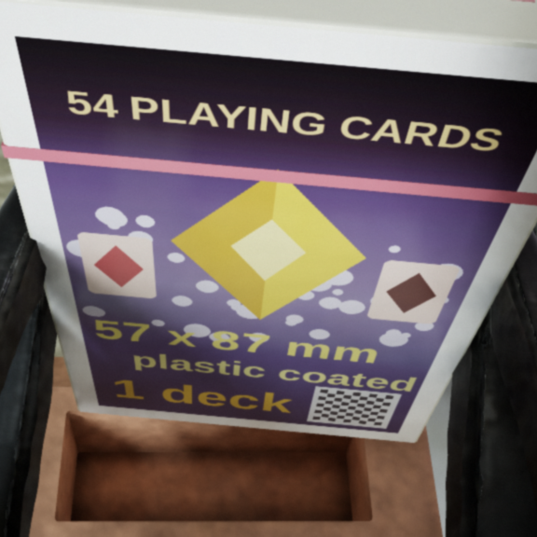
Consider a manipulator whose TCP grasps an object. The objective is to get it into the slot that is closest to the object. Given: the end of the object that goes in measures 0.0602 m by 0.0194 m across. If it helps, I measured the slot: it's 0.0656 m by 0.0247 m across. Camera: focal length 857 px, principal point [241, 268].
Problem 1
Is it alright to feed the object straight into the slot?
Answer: No. Roll the object 6° counterclockwise, as seen from its rear end. Move the object 5 mm left and 3 mm to the near side. Then slide it straight in.
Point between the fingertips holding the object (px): [267, 222]
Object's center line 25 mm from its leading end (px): [258, 308]
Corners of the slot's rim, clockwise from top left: [66, 410], [361, 412], [373, 521], [54, 521]
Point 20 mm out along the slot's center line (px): [217, 424]
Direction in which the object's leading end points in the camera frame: [-0.04, 0.55, 0.83]
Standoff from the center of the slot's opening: 35 mm
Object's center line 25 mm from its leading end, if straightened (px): [260, 305]
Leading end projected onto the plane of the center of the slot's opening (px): [241, 454]
